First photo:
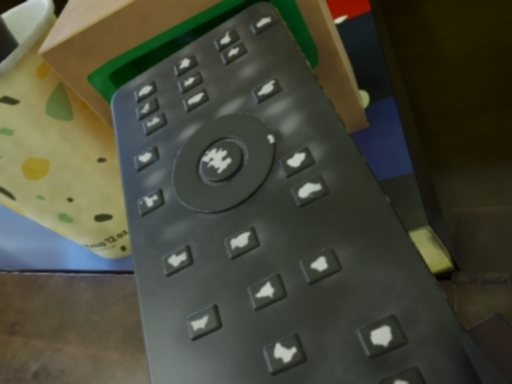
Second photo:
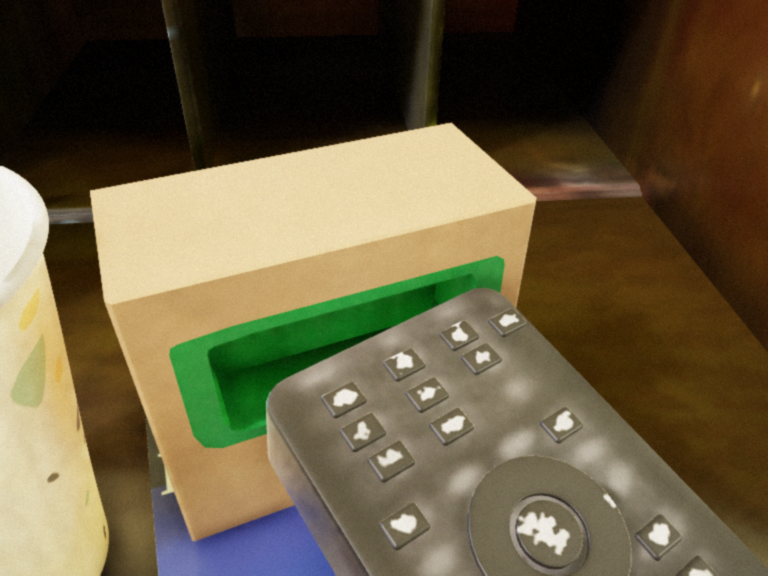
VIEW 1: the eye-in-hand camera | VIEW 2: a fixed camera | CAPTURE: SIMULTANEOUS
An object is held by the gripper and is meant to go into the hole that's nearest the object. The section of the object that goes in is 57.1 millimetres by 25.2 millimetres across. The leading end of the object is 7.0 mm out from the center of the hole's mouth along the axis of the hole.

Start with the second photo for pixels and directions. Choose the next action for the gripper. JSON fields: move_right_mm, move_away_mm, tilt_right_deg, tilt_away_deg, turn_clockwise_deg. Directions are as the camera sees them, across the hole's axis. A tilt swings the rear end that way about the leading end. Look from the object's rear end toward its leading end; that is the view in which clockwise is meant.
{"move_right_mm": -4.0, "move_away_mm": 2.3, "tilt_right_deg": -7, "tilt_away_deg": -15, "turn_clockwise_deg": -1}
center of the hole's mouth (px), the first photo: [203, 70]
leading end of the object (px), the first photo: [203, 70]
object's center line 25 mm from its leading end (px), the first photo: [222, 123]
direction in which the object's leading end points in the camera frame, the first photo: [-0.28, -0.77, 0.58]
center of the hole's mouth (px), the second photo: [353, 354]
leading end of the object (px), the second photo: [377, 360]
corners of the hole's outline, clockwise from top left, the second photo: [205, 345], [478, 271], [467, 360], [227, 437]
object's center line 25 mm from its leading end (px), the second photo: [448, 454]
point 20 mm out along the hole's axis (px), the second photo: [388, 420]
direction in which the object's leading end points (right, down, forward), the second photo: [-0.56, -0.67, 0.49]
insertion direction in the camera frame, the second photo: [-0.39, -0.59, 0.71]
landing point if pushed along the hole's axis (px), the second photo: [365, 339]
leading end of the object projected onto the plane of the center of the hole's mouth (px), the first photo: [205, 59]
